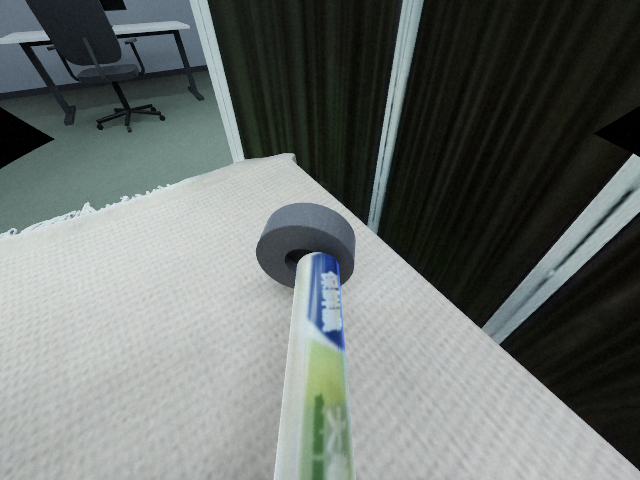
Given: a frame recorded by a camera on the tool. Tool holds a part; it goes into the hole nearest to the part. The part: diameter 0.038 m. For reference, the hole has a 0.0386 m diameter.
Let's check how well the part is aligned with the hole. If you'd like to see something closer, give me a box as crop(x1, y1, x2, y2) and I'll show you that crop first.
crop(180, 230, 430, 480)
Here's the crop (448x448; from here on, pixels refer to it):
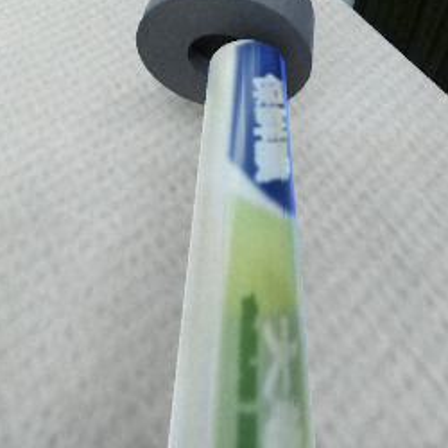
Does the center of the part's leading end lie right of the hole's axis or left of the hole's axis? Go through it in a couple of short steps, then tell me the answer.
Leading end at (247, 66), hole at (222, 59)
Gap along the axis ≈ 9.1 mm
Pushed straight in, it lands at (249, 53)
Its miss has a component of 25.0 px right
Scale that way ≈ 1.89 px/mm
Offset = 25.0 / 1.89 = 13.2 mm
=> right
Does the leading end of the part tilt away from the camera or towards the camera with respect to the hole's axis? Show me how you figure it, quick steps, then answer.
If it were straight, the part would be seen about 51° from end-on
It's seen about 43° from end-on
Its back end leans 51 - 43 = 8° towards the camera, so its leading end points away from the camera
=> away
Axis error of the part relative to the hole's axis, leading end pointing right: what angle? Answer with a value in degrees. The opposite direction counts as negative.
-6
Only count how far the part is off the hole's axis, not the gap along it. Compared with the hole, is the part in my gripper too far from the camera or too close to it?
It's too close to the camera.
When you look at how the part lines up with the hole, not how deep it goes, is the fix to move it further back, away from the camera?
Yes
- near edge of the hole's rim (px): (227, 35)
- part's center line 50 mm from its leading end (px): (246, 147)
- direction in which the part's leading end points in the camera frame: [0.00, -0.60, 0.80]
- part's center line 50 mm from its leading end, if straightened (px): (230, 155)
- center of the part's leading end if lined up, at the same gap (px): (219, 72)
